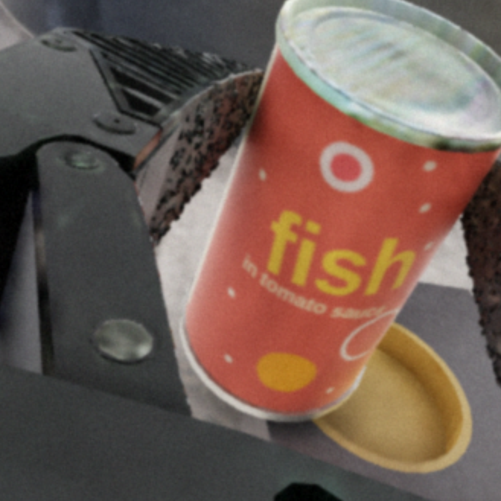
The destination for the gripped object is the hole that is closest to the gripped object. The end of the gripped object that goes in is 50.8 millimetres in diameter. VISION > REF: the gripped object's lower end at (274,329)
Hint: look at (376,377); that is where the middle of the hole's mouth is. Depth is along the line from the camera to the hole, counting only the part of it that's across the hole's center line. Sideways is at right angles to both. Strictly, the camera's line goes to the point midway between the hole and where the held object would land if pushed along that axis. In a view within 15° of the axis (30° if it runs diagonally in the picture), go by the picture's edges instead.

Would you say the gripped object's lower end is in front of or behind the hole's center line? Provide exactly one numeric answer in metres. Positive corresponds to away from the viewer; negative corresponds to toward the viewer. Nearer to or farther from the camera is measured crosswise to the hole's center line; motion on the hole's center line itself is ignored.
-0.0126
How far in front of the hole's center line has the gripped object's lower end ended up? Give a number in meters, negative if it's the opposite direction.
+0.0126
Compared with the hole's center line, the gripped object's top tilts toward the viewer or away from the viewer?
Toward
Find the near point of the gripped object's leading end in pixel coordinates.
(226,403)
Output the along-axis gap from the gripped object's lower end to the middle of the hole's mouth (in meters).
0.0068 m
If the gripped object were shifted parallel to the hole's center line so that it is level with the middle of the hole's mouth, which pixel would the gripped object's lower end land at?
(265,348)
